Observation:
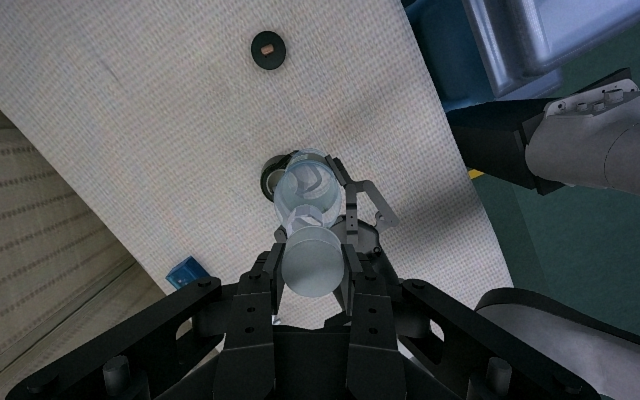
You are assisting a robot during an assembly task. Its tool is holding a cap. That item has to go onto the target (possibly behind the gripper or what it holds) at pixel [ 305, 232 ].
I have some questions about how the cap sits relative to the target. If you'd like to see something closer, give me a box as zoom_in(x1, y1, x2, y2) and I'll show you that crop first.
zoom_in(270, 200, 370, 300)
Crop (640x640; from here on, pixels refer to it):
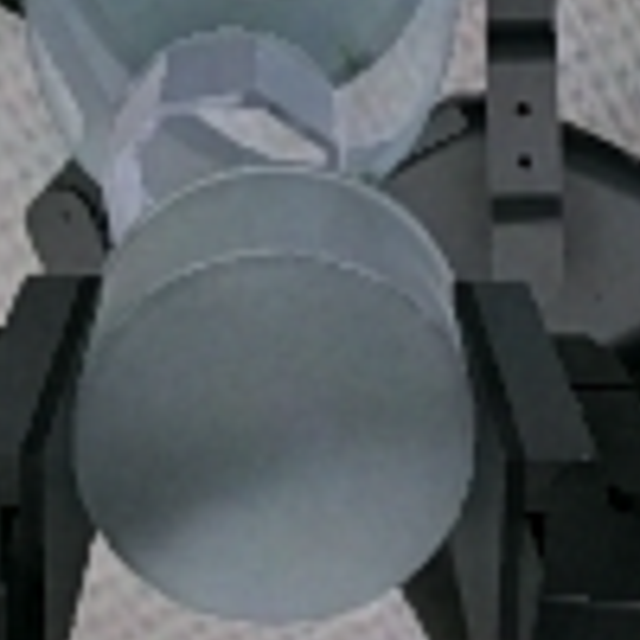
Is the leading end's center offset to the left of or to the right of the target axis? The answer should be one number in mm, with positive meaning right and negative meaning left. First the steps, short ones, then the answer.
Leading end at (276, 340), target at (227, 207)
Gap along the axis ≈ 28.2 mm
Pushed straight on, it lands at (277, 207)
Its miss has a component of 50.8 px right
Scale that way ≈ 9.43 px/mm
Offset = 50.8 / 9.43 = 5.4 mm
Answer: +5.4
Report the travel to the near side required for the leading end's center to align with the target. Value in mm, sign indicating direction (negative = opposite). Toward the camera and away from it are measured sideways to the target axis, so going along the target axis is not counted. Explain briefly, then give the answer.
Leading end at (276, 340), target at (227, 207)
Gap along the axis ≈ 28.2 mm
Pushed straight on, it lands at (277, 207)
Its miss has a component of 3.0 px to the near side
Scale that way ≈ 8.59 px/mm
Offset = 3.0 / 8.59 = 0.3 mm
Answer: -0.3
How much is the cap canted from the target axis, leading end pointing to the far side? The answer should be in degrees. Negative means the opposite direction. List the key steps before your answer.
If it were straight, the cap would be seen about 30° from end-on
It's seen about 22° from end-on
Its rear end leans 30 - 22 = 8° to the near side, so its leading end points to the far side
Answer: +8
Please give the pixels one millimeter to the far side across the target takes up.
8.6
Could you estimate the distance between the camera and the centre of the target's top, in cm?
18.3 cm
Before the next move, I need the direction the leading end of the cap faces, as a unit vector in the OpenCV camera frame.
[-0.02, -0.19, 0.98]
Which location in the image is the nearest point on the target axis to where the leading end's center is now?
(216, 341)
